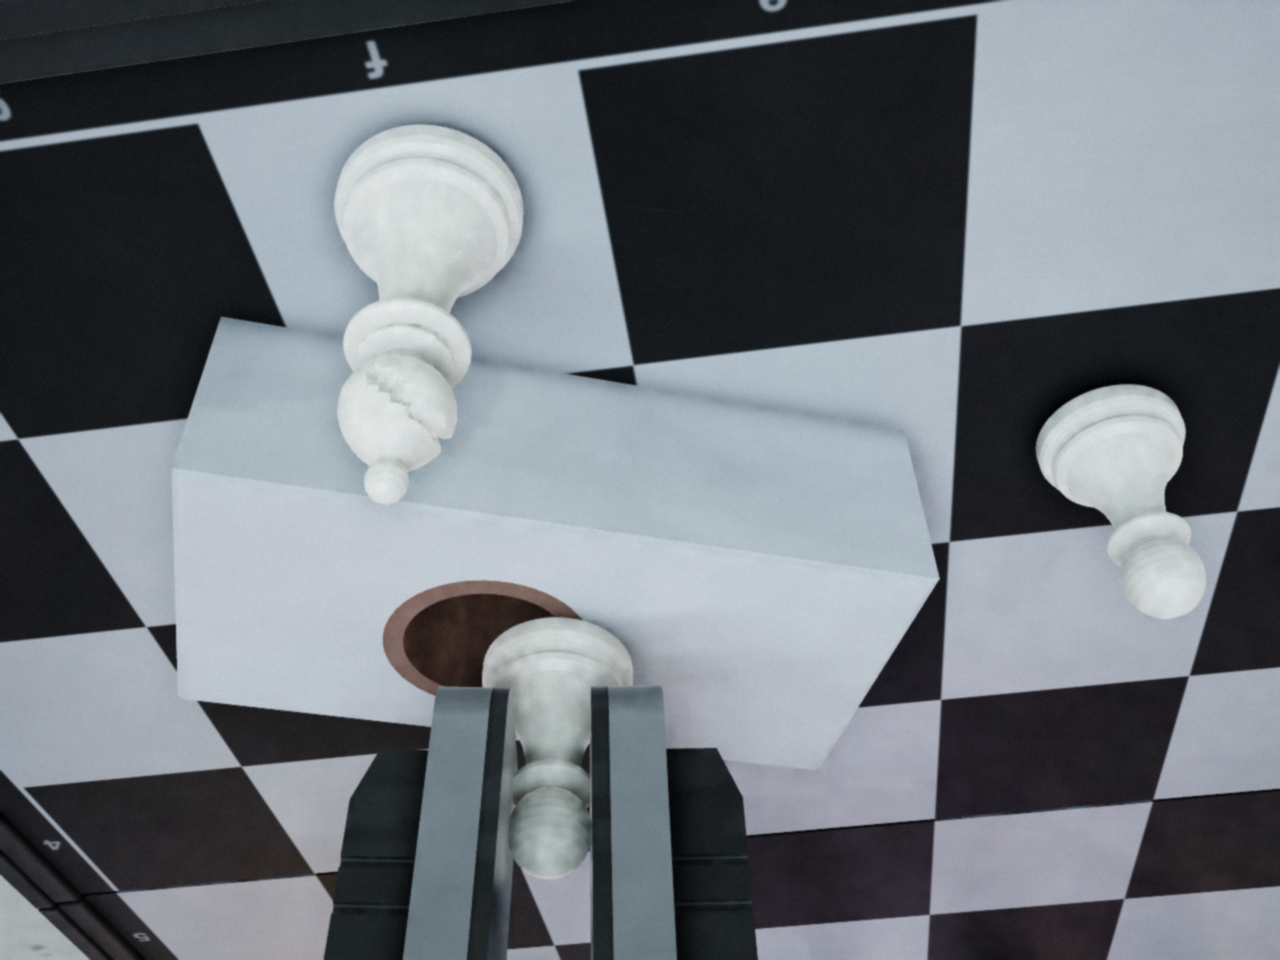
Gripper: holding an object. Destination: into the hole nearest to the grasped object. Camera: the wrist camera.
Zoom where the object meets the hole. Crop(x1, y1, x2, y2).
crop(260, 390, 830, 960)
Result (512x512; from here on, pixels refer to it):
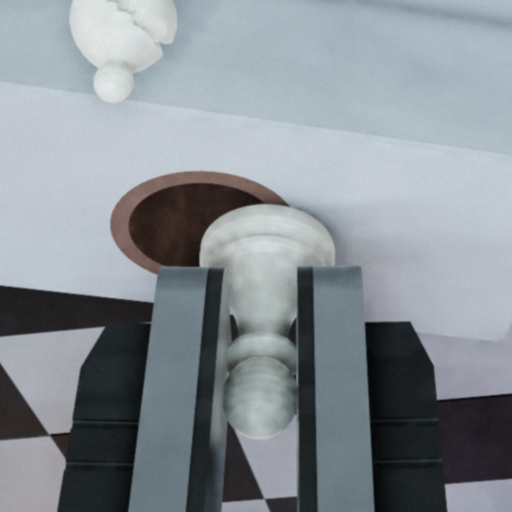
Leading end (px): [267, 247]
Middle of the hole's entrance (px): [204, 230]
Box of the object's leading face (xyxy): [201, 199, 334, 290]
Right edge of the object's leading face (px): [334, 250]
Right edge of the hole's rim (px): [280, 233]
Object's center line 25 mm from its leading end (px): [258, 425]
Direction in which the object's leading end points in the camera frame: [-0.01, -0.63, 0.77]
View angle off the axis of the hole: 53 degrees
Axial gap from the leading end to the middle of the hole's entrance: 0.8 mm
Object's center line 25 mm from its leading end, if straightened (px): [262, 440]
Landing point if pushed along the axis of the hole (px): [268, 241]
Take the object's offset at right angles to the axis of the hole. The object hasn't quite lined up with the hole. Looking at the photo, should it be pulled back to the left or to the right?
It should be pulled back to the left.
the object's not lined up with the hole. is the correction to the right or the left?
to the left
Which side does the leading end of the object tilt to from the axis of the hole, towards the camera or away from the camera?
Away
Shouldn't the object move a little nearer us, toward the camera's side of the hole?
Yes
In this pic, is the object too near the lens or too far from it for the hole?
Too far
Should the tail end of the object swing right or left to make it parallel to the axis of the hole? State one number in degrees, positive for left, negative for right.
-1
